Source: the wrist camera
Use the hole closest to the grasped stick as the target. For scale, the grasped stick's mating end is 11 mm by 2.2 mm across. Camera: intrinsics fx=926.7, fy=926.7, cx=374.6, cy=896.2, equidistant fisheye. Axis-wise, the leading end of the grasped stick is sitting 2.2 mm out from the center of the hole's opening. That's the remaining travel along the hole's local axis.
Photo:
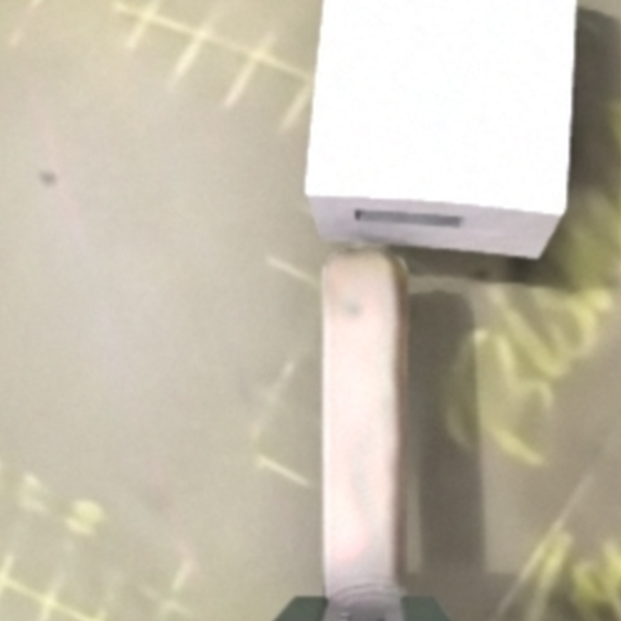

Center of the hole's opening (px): [409, 218]
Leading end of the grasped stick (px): [365, 248]
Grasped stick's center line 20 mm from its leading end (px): [365, 390]
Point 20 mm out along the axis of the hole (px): [398, 367]
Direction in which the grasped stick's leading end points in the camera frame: [0.00, -0.92, -0.40]
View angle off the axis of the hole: 71°

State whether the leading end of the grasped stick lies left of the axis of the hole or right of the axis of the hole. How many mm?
Left, 5 mm

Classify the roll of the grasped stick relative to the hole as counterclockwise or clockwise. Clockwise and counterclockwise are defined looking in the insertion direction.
Clockwise

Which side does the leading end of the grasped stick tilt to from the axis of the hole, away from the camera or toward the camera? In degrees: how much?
0°

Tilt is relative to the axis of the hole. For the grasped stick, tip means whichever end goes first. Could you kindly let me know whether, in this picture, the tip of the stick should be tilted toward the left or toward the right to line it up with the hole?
The tip should be tilted toward the right.

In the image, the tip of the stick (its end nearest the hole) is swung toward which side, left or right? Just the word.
left

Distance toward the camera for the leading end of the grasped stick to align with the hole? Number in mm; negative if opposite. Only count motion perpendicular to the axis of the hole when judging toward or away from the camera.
8

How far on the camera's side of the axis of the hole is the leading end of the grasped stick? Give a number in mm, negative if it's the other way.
-8
